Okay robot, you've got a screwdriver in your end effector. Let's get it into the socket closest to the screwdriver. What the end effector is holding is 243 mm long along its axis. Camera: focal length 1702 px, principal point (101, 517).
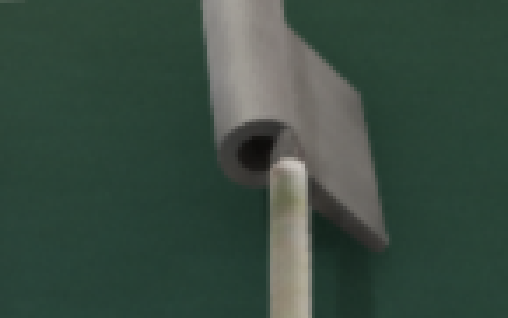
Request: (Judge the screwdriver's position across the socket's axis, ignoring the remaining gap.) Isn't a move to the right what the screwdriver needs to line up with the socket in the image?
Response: No
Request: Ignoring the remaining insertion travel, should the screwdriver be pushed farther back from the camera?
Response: Yes.
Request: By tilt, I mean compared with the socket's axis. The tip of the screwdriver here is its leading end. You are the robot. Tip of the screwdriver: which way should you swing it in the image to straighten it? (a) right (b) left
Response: b
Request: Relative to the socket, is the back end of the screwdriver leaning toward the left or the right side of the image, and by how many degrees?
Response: Toward the left side, 4 degrees
